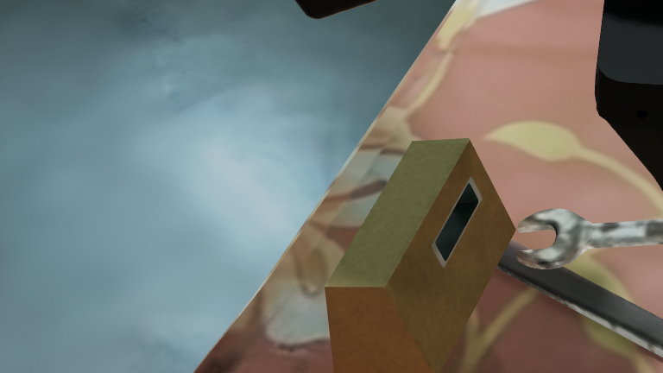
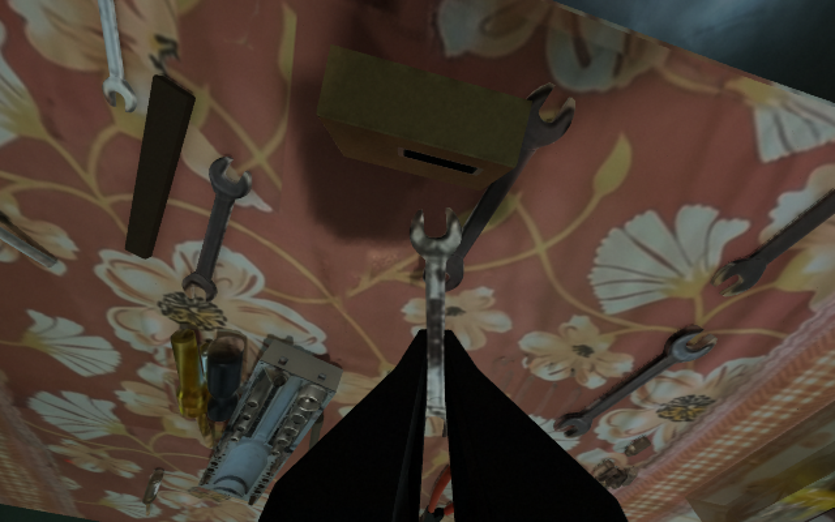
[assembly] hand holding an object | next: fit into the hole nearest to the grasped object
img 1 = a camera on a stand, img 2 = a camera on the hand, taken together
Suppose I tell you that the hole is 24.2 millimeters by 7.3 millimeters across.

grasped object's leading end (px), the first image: (516, 240)
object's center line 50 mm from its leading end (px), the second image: (434, 331)
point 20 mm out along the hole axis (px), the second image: (425, 222)
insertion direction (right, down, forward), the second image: [0.23, -0.97, -0.05]
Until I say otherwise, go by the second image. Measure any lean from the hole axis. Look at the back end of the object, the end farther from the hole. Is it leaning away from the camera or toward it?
Away
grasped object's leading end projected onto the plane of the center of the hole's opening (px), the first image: (476, 241)
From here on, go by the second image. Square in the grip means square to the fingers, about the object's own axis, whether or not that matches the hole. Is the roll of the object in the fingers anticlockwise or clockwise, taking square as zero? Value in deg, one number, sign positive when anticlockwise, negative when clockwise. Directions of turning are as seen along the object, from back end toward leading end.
1
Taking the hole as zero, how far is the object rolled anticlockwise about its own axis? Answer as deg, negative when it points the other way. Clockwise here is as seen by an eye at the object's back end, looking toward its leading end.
7
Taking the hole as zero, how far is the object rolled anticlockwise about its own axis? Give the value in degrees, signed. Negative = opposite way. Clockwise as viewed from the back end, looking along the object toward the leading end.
7
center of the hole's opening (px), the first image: (457, 221)
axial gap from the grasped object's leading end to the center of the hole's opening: 13 mm
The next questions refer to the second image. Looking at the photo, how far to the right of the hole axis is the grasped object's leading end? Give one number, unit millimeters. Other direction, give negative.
2
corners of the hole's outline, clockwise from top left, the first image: (469, 181), (479, 201), (445, 262), (434, 242)
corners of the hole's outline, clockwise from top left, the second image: (403, 148), (478, 168), (472, 174), (403, 156)
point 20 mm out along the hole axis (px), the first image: (520, 220)
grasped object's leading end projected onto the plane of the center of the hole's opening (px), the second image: (443, 172)
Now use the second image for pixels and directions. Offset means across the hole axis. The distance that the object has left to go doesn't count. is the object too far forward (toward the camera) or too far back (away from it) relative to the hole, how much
too far back, 11 mm
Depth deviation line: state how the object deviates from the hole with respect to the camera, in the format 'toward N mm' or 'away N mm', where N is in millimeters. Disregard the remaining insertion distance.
away 11 mm
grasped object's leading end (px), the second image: (435, 207)
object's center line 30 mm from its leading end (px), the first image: (626, 234)
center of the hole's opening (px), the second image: (439, 162)
